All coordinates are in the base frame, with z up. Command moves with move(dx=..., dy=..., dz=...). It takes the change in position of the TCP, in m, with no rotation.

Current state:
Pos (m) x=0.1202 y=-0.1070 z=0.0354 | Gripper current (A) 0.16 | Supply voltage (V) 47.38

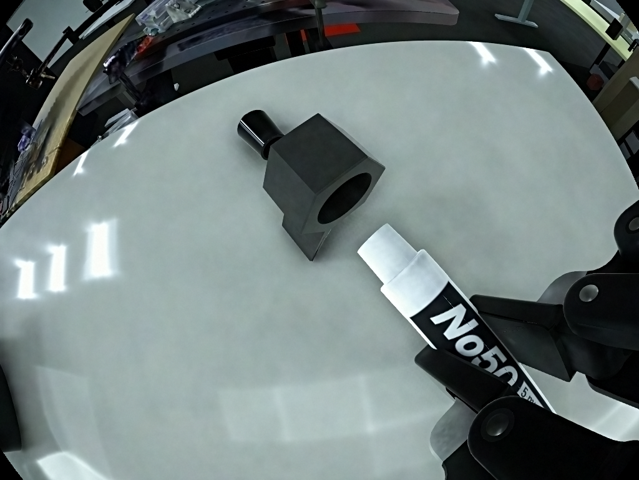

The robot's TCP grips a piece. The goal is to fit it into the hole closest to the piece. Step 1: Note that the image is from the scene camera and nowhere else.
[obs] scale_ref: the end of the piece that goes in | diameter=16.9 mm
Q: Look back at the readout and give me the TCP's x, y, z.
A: x=0.1202 y=-0.1070 z=0.0354
